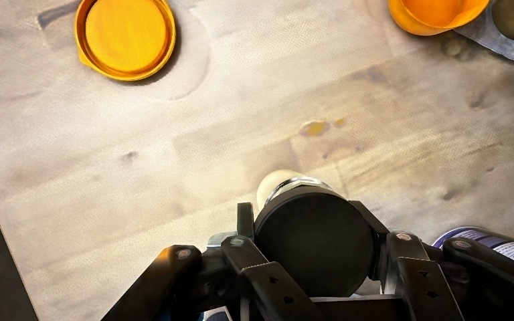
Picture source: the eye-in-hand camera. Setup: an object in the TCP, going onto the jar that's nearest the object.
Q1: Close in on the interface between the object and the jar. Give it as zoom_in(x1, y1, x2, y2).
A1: zoom_in(220, 111, 430, 321)
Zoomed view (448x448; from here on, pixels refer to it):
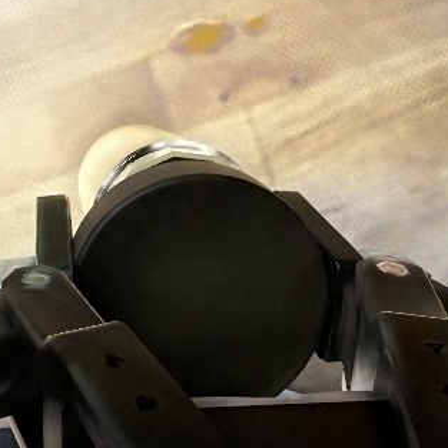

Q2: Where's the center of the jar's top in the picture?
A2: (184, 235)

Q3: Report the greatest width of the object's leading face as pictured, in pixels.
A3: 245 px

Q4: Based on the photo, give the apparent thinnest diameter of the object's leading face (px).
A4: 230 px

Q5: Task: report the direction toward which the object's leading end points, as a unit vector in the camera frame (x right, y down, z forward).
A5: [-0.05, -0.13, 0.99]

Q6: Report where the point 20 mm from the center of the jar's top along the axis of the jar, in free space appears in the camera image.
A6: (201, 254)

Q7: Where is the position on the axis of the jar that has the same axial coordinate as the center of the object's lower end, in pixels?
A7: (218, 276)

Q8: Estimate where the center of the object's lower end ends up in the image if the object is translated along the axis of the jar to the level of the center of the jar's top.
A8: (158, 237)

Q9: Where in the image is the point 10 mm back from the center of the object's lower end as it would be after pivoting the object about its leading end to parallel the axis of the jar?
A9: (196, 294)

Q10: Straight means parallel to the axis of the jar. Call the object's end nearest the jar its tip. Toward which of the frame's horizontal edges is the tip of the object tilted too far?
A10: Toward the top edge

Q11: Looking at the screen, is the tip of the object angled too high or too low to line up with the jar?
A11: Too high

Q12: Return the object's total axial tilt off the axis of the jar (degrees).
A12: 5 degrees
